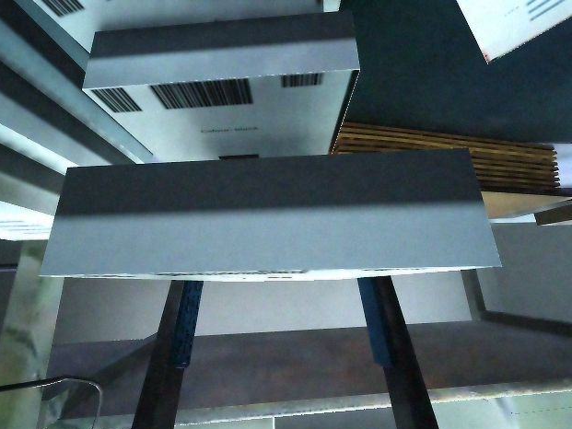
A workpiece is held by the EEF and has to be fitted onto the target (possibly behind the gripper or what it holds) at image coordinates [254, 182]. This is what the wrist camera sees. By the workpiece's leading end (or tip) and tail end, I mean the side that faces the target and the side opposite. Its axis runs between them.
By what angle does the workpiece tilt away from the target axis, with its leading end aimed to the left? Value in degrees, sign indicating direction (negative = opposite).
-1
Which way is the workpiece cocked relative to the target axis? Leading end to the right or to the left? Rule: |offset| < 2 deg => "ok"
ok
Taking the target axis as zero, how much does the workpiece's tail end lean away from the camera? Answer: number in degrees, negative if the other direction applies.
-1
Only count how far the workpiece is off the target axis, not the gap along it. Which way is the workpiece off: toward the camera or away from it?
Toward the camera, 13.3 mm.
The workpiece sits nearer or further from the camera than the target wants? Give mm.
Nearer, 13.3 mm.
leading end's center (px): (278, 233)
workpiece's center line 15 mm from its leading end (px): (278, 261)
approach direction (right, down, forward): [-0.04, -0.97, 0.25]
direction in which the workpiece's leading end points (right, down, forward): [-0.02, -0.96, 0.27]
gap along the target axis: 36.2 mm
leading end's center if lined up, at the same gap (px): (255, 238)
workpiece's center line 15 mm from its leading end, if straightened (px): (279, 261)
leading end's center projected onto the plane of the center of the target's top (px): (275, 172)
